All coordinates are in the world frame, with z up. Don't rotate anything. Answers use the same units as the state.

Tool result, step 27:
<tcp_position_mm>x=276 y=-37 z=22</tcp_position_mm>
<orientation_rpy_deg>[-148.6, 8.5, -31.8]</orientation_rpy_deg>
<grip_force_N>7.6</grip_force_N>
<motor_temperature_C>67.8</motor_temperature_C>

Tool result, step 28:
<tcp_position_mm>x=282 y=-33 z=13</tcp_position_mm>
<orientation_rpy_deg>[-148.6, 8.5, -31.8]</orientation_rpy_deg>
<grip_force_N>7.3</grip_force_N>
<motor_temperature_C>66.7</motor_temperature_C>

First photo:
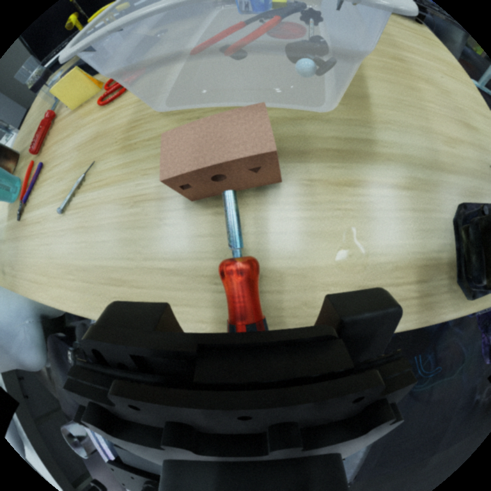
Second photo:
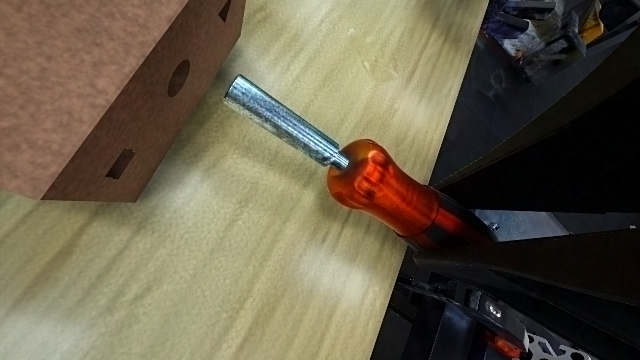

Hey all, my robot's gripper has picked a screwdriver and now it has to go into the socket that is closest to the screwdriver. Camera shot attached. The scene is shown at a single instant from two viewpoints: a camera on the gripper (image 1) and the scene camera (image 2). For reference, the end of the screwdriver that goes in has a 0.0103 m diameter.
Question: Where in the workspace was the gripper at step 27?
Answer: x=276 y=-37 z=22
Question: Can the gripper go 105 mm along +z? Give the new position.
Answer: x=282 y=-33 z=118
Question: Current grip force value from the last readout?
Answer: 7.3 N
